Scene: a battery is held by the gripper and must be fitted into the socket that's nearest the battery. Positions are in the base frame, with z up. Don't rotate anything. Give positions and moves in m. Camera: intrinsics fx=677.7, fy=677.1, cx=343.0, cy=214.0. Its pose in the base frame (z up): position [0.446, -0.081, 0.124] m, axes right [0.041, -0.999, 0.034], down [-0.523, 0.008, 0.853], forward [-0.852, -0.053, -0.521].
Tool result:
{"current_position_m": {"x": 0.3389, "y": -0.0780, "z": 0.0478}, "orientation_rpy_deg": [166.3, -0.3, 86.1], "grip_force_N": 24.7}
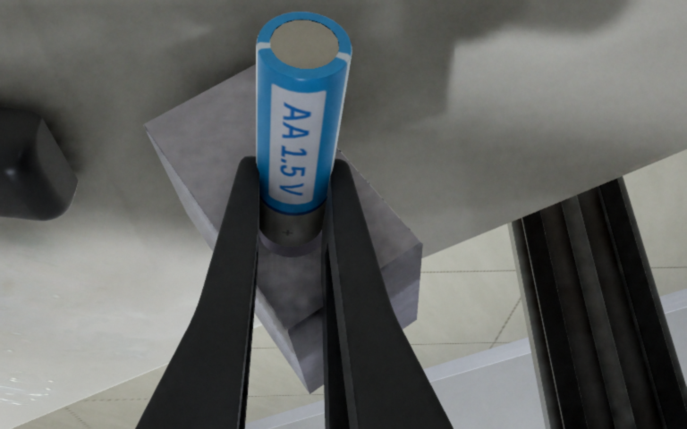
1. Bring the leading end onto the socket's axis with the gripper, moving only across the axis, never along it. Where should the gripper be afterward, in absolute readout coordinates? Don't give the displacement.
{"x": 0.3389, "y": -0.0782, "z": 0.0458}
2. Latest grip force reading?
24.7 N
